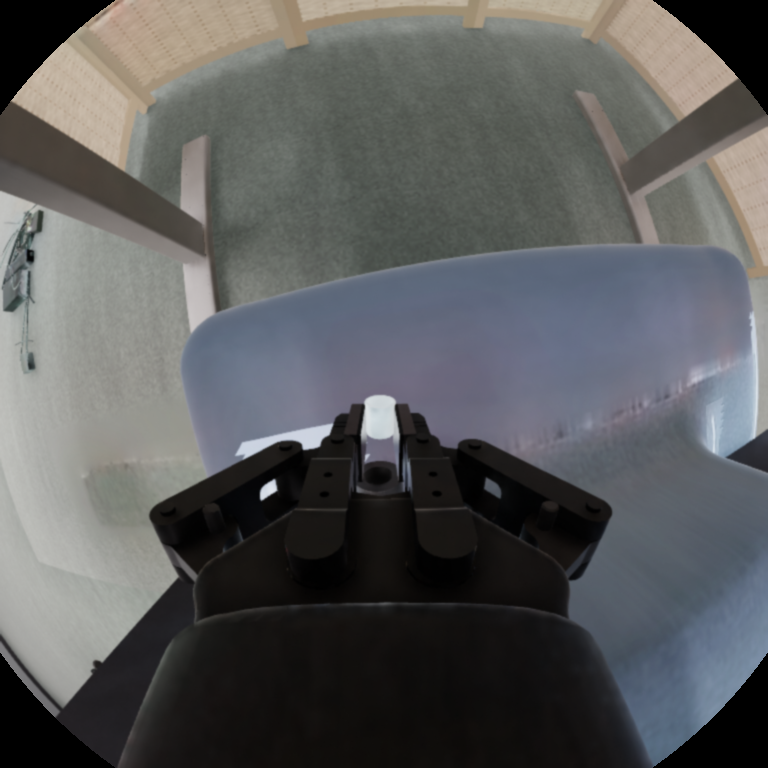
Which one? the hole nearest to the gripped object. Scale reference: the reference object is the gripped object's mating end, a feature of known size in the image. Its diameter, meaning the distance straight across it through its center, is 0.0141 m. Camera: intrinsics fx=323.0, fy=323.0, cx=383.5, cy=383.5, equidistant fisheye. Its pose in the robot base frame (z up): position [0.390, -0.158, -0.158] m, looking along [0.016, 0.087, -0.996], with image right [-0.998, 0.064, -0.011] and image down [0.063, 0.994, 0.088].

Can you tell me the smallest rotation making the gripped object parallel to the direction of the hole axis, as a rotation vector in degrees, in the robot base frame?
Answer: [-1, 1, 3]
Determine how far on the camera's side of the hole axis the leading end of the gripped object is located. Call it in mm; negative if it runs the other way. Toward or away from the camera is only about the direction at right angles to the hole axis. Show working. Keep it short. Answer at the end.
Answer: Leading end at (380, 432), hole at (378, 475)
Gap along the axis ≈ 24.2 mm
Pushed straight in, it lands at (383, 471)
Its miss has a component of 3.9 px away from the camera
Scale that way ≈ 1.16 px/mm
Offset = 3.9 / 1.16 = 3.4 mm
Final answer: -3.4
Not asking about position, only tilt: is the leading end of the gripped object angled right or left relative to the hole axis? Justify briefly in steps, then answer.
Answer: Leading end at (380, 432)
10 mm back along its center line: (380, 415)
If it were straight, that would be at (378, 415)
The difference has a component of 1.3 px right
At about 2.07 px/mm, that's 1.3 / 2.07 = 0.6 mm
Its rear end leans asin(0.6 / 10) = 3° that way, so its leading end points left
Final answer: Left
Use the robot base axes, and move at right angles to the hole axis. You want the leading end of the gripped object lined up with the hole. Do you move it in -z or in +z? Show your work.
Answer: Move right ≈ -3.1 mm, along [-1.00, -0.02, -0.05]
Move away from the camera ≈ -3.4 mm, along [0.05, -0.30, -0.95]
z: -3.1 × -0.05 + -3.4 × -0.95 = 3.4 mm
Final answer: +z
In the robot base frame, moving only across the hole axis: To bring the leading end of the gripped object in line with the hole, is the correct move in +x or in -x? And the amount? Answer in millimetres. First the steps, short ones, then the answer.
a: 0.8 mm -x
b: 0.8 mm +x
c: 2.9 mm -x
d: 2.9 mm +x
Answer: Move right ≈ -3.1 mm, along [-1.00, -0.02, -0.05]
Move away from the camera ≈ -3.4 mm, along [0.05, -0.30, -0.95]
x: -3.1 × -1.0 + -3.4 × 0.05 = 2.9 mm
Final answer: d
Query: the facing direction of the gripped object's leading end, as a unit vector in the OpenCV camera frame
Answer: [0.00, 0.93, 0.37]
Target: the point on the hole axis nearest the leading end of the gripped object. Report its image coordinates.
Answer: (374, 436)
